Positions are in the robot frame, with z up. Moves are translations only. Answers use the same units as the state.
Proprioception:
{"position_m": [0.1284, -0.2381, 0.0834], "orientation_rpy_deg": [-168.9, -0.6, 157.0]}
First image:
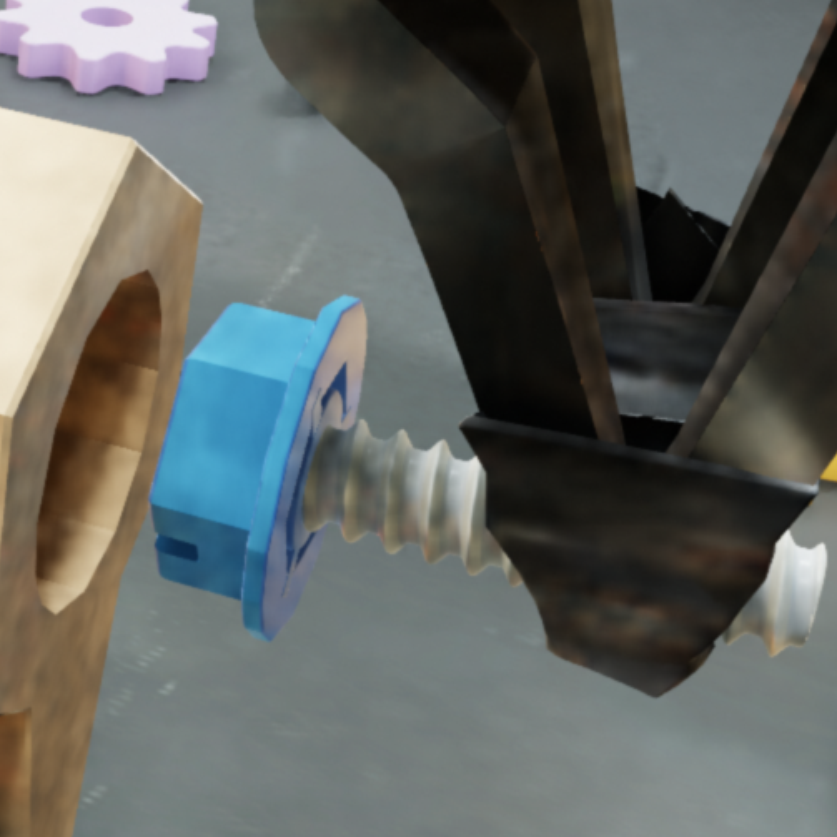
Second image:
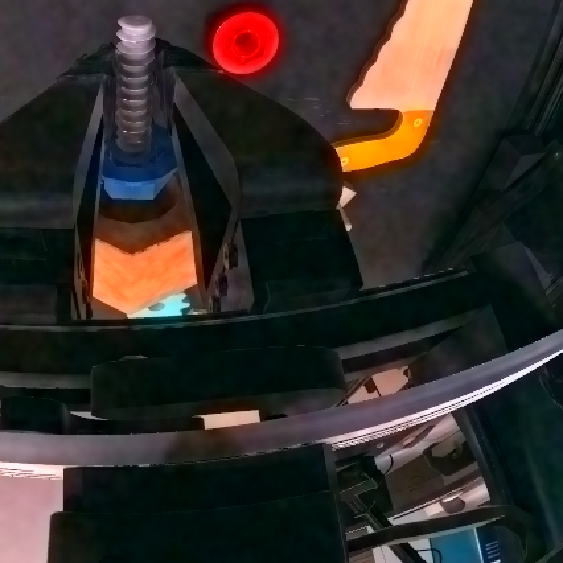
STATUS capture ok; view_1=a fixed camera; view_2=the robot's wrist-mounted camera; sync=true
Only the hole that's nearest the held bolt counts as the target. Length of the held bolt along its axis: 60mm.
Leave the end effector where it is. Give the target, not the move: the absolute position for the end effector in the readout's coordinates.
[0.1284, -0.2381, 0.0834]
